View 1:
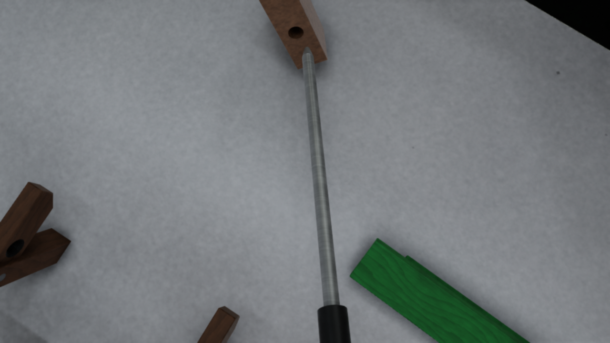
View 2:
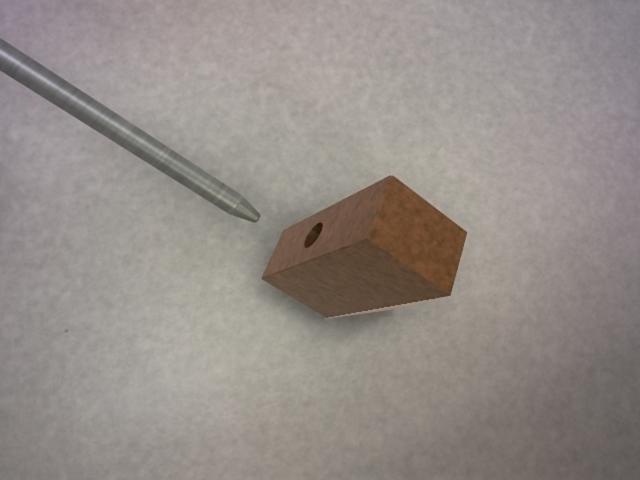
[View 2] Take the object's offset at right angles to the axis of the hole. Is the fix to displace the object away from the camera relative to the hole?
Yes

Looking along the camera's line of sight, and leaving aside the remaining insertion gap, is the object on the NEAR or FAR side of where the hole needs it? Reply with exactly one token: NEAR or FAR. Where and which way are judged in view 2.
NEAR

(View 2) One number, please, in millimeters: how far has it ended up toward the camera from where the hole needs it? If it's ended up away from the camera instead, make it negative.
+4.4 mm

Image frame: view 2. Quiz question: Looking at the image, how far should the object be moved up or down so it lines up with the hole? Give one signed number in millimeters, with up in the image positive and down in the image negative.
+4.5 mm

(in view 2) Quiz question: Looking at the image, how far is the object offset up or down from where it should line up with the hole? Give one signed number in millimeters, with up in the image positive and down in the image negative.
-4.5 mm

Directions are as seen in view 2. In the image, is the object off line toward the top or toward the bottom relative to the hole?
Toward the bottom
